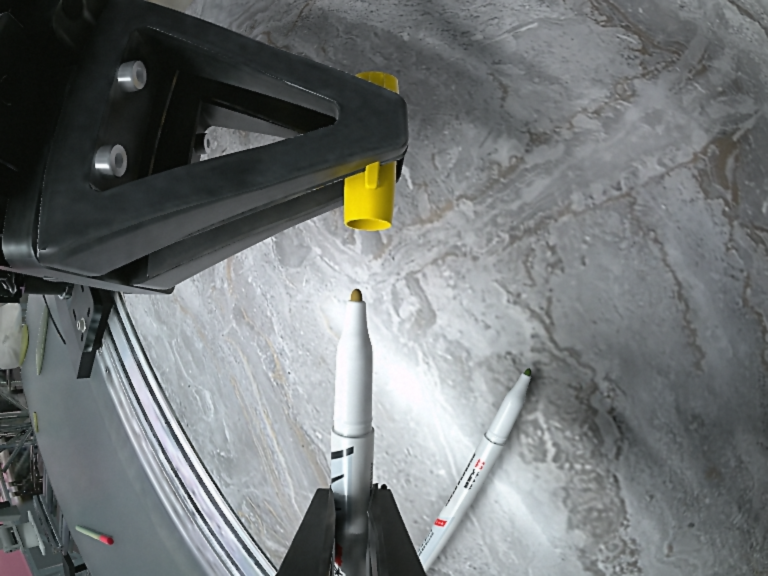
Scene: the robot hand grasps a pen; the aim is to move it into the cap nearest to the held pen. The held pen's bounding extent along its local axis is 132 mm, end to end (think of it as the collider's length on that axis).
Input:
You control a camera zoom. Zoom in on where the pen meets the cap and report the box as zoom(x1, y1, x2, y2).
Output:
zoom(240, 90, 550, 400)
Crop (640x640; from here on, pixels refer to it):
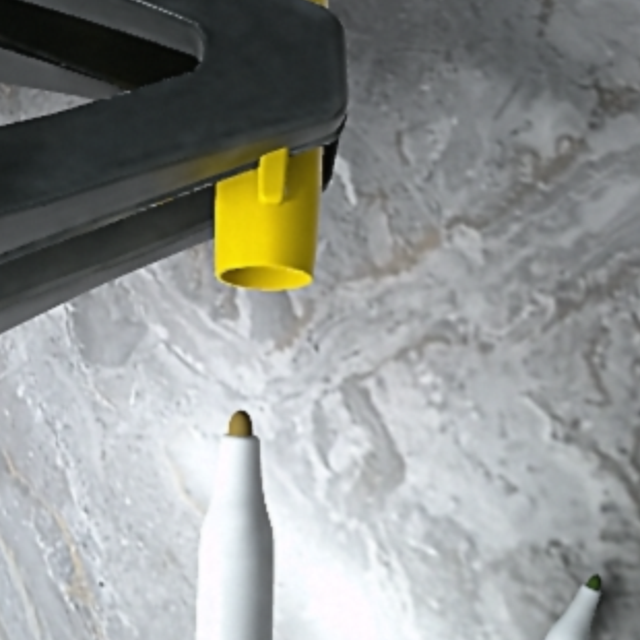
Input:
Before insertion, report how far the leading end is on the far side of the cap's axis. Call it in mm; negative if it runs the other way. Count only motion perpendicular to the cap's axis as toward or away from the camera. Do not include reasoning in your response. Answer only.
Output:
-3
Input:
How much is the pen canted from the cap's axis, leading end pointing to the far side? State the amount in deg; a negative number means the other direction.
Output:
-9
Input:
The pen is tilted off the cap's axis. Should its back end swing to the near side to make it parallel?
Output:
yes
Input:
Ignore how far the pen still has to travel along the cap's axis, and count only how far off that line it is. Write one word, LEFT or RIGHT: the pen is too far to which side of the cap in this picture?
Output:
LEFT
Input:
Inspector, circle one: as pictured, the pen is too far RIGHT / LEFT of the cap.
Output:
Left
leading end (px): (241, 409)
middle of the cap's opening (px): (264, 278)
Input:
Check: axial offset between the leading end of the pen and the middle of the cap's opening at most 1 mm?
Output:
no
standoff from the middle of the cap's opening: 15 mm
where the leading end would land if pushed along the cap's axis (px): (247, 270)
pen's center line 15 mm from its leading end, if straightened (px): (235, 554)
